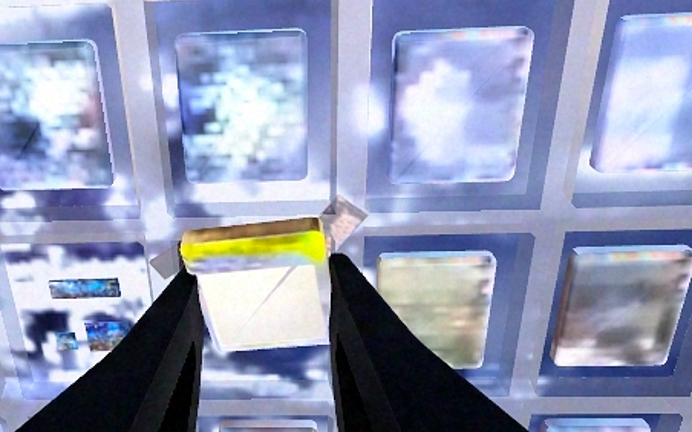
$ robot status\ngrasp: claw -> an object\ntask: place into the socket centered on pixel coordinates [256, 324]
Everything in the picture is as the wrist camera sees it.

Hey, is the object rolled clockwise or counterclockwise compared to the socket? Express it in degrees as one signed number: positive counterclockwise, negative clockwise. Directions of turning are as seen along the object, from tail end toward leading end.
+7
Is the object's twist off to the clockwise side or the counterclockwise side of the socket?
counterclockwise
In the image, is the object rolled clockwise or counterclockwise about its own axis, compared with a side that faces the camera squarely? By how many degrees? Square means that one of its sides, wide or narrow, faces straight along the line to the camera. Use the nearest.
10 deg counterclockwise
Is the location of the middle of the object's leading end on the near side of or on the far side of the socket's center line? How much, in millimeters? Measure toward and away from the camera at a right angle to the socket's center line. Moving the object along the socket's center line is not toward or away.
21 mm to the near side
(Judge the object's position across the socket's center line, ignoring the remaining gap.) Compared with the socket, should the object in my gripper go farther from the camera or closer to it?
It should go farther from the camera.
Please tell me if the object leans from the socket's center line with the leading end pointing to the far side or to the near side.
Near side
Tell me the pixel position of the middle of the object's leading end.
(264, 279)
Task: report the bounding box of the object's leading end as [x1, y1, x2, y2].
[181, 212, 337, 333]
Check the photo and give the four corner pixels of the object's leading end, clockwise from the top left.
(181, 228), (321, 212), (337, 323), (217, 333)
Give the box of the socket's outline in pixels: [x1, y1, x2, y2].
[169, 236, 336, 399]
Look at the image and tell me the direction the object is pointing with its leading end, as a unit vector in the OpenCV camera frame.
[0.04, -0.57, 0.82]
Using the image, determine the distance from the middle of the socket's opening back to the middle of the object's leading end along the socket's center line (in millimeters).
12
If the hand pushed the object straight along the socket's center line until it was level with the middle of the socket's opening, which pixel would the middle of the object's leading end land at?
(264, 247)
